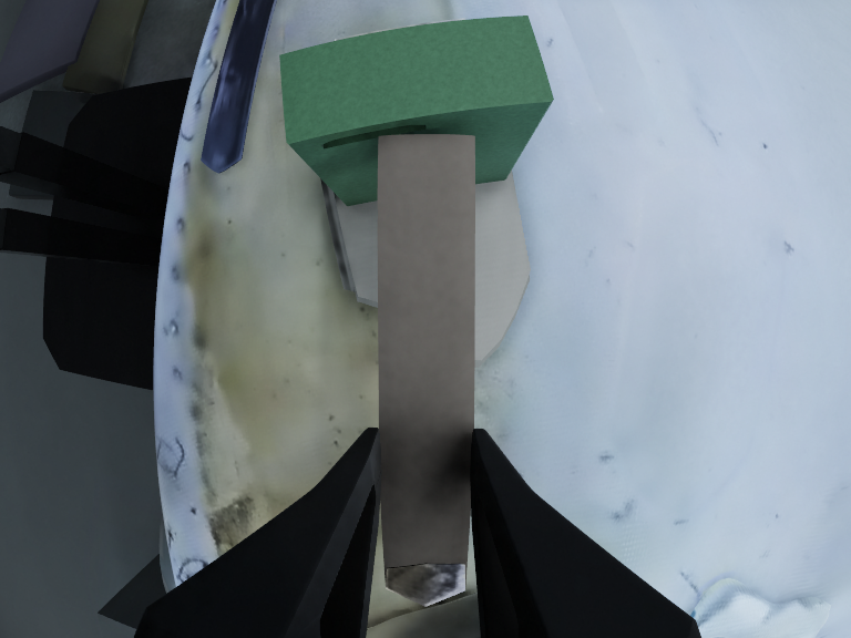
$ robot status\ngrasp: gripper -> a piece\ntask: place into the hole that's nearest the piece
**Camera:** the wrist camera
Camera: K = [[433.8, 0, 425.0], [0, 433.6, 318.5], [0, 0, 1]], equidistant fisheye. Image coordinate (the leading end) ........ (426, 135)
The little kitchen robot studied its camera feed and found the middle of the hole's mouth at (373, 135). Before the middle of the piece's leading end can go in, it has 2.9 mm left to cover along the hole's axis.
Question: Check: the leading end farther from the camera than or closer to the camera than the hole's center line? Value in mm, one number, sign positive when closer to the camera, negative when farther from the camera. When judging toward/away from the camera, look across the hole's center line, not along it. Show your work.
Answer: Leading end at (426, 135), hole at (373, 135)
Gap along the axis ≈ 2.9 mm
Pushed straight in, it lands at (424, 125)
Its miss has a component of 0.6 px closer to the camera
Scale that way ≈ 1.43 px/mm
Offset = 0.6 / 1.43 = 0.4 mm
Answer: +0.4
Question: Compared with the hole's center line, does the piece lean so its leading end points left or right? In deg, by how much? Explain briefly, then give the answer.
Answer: Leading end at (426, 135)
50 mm back along its center line: (426, 327)
If it were straight, that would be at (460, 324)
The difference has a component of 33.5 px left
At about 3.99 px/mm, that's 33.5 / 3.99 = 8.4 mm
Its rear end leans asin(8.4 / 50) = 10° that way, so its leading end points right
Answer: Right, 10°
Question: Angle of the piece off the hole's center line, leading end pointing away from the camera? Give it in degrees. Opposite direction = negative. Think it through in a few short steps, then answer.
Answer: If it were straight, the piece would be seen about 68° from end-on
It's seen about 69° from end-on
Its rear end leans 69 - 68 = 1° farther from the camera, so its leading end points closer to the camera
Answer: -1
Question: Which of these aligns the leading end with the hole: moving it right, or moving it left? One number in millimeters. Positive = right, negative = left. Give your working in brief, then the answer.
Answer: Leading end at (426, 135), hole at (373, 135)
Gap along the axis ≈ 2.9 mm
Pushed straight in, it lands at (424, 125)
Its miss has a component of 52.7 px right
Scale that way ≈ 3.81 px/mm
Offset = 52.7 / 3.81 = 13.8 mm
Answer: -13.8
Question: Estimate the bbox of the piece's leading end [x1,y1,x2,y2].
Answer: [378, 134, 474, 137]
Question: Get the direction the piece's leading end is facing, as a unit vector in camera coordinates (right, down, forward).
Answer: [0.00, -1.00, -0.06]
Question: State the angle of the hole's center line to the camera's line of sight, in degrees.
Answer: 67°
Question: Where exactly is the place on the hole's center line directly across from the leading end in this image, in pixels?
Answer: (374, 144)
